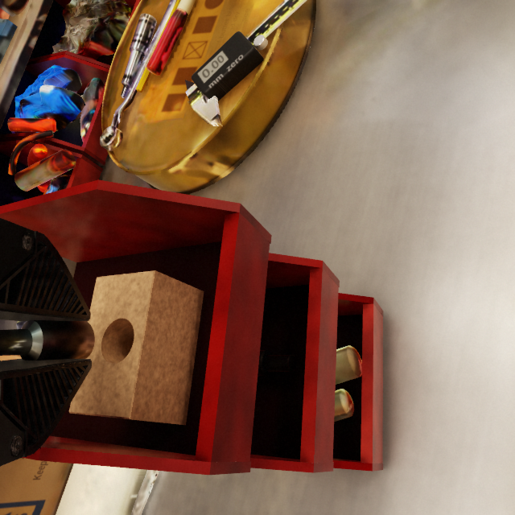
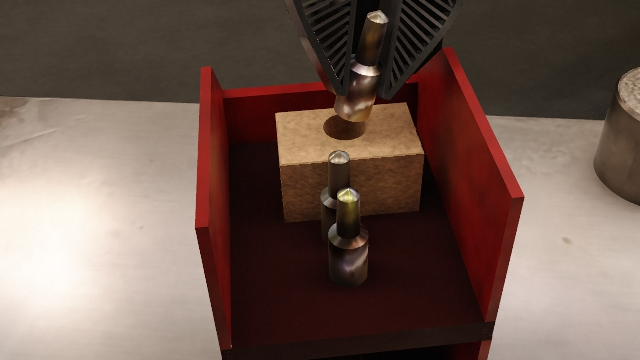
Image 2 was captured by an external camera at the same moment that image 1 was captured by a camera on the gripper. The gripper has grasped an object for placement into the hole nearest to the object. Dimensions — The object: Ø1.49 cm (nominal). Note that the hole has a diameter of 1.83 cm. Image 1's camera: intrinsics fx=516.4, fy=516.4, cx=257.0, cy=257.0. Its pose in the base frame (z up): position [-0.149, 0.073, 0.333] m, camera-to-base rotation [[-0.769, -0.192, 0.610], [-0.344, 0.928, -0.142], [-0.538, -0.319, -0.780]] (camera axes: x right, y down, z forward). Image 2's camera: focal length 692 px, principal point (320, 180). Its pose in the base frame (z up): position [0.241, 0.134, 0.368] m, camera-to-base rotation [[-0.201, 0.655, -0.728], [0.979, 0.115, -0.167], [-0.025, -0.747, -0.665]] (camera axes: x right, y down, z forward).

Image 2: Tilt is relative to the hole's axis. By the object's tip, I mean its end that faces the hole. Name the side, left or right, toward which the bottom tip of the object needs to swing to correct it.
right

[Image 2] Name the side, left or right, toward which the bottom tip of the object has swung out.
left

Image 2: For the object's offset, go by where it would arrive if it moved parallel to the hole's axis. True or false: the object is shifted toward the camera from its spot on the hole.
True

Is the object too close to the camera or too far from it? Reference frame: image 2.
Too close

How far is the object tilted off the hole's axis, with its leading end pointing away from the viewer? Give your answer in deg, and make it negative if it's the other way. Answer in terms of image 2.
-1.0
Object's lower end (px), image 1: (81, 340)
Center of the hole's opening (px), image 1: (117, 340)
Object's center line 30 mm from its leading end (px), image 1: (7, 342)
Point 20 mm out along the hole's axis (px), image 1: (76, 330)
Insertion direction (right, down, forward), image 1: [0.54, 0.32, 0.78]
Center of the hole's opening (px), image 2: (345, 126)
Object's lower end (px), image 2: (352, 110)
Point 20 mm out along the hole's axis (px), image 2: (345, 86)
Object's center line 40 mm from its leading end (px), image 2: (376, 21)
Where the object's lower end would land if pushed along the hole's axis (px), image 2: (351, 134)
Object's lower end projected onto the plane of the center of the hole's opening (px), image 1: (106, 346)
